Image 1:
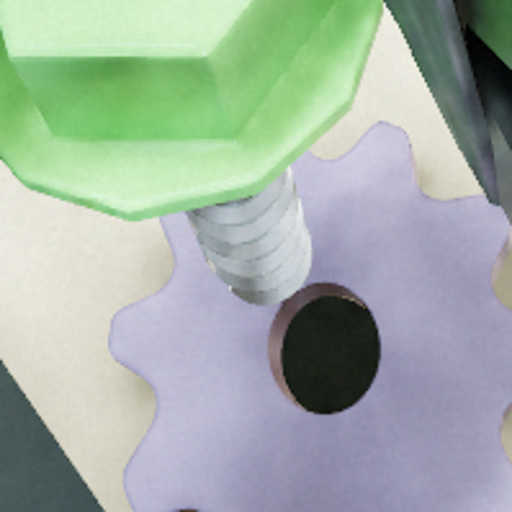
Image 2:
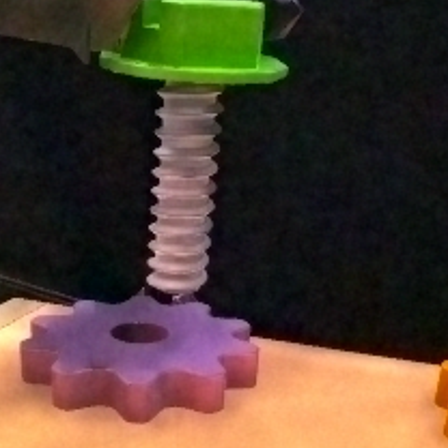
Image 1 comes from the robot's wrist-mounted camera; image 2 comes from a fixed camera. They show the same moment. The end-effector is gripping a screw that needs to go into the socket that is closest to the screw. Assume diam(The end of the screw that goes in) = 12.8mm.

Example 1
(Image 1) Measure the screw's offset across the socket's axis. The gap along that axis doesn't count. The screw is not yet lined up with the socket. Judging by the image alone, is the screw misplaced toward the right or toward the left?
Toward the left
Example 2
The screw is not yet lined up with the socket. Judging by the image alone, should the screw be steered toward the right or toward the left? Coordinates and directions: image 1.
Toward the right
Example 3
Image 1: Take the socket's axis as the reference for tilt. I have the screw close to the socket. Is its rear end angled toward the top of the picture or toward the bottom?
Top
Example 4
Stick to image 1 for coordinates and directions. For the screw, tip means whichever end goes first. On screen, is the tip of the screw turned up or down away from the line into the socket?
down
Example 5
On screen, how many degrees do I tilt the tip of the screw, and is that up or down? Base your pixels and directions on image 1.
12°, up
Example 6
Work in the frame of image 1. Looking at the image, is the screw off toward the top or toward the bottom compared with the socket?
It's off toward the top of the image.
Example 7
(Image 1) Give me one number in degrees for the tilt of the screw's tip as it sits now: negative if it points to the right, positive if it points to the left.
+3°
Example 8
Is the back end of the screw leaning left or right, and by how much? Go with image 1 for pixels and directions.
Right, 3°
